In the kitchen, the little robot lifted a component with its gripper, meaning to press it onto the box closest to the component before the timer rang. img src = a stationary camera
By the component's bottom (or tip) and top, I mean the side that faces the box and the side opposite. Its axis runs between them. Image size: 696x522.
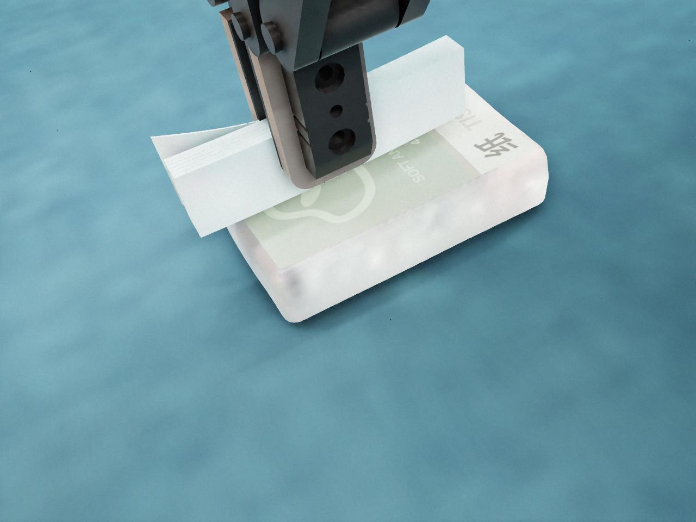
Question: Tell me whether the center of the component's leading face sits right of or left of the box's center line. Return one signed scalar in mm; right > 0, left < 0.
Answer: -10

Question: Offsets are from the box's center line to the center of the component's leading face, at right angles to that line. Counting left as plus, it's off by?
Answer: 10 mm

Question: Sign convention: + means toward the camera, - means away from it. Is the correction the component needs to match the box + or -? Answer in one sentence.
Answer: The correction is -.

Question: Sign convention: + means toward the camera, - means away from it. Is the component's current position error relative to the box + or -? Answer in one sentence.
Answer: The error is +.

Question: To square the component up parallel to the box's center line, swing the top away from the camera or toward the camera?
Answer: Away

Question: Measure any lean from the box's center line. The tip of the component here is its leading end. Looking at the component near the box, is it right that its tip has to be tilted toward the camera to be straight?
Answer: Yes

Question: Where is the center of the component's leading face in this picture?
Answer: (329, 161)

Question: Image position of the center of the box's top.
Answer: (366, 152)

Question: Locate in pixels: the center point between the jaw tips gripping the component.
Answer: (313, 128)

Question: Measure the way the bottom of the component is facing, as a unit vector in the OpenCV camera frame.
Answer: [0.15, 0.66, 0.74]

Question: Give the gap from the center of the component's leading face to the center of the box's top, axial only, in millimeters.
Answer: 3 mm

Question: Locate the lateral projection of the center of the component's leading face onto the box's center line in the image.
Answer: (365, 141)

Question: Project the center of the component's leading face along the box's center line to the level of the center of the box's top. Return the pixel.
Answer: (332, 172)
